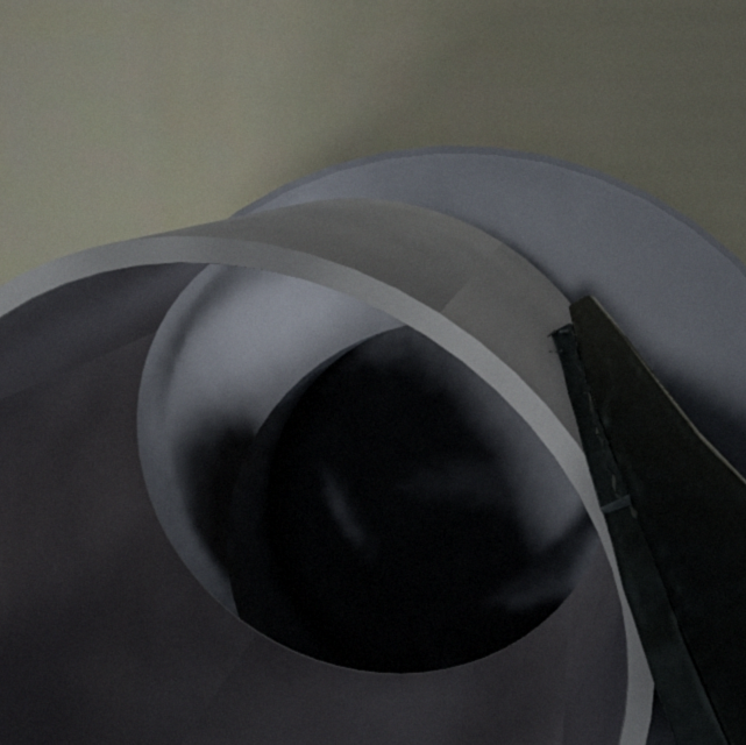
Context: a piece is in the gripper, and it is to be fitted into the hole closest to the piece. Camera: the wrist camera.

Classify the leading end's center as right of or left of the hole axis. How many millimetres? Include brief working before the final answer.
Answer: Leading end at (364, 462), hole at (455, 551)
Gap along the axis ≈ 15.1 mm
Pushed straight in, it lands at (375, 445)
Its miss has a component of 80.3 px left
Scale that way ≈ 5.71 px/mm
Offset = 80.3 / 5.71 = 14.1 mm
=> left, 14.1 mm
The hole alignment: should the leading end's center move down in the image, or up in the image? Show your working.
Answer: Leading end at (364, 462), hole at (455, 551)
Gap along the axis ≈ 15.1 mm
Pushed straight in, it lands at (375, 445)
Its miss has a component of 105.3 px up in the image
Scale that way ≈ 5.62 px/mm
Offset = 105.3 / 5.62 = 18.7 mm
=> down
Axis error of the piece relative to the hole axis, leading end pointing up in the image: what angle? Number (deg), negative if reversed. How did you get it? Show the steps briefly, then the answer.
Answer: Leading end at (364, 462)
30 mm back along its center line: (295, 558)
If it were straight, that would be at (331, 513)
The difference has a component of 48.0 px down in the image
At about 8.27 px/mm, that's 48.0 / 8.27 = 5.8 mm
Its back end leans asin(5.8 / 30) = 11° that way, so its leading end points up in the image
=> +11
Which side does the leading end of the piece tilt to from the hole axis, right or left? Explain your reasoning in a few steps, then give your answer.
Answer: Leading end at (364, 462)
30 mm back along its center line: (295, 558)
If it were straight, that would be at (331, 513)
The difference has a component of 38.2 px left
At about 8.42 px/mm, that's 38.2 / 8.42 = 4.5 mm
Its back end leans asin(4.5 / 30) = 9° that way, so its leading end points right
=> right
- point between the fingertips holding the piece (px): (306, 503)
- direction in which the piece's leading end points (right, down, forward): [0.17, -0.28, 0.95]
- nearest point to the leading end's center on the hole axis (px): (454, 581)
